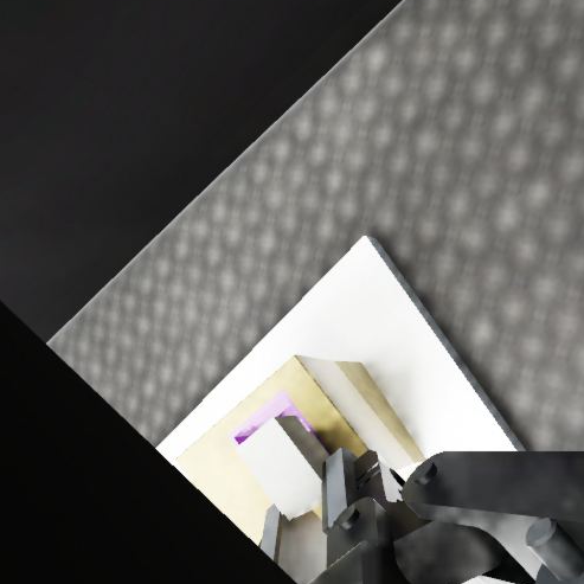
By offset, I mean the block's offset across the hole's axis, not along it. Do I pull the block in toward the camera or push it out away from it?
Push it out away from the camera, 7.1 mm.
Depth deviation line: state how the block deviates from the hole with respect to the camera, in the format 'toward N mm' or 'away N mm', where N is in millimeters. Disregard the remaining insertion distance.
toward 7.1 mm
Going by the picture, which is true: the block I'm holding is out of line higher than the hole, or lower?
lower
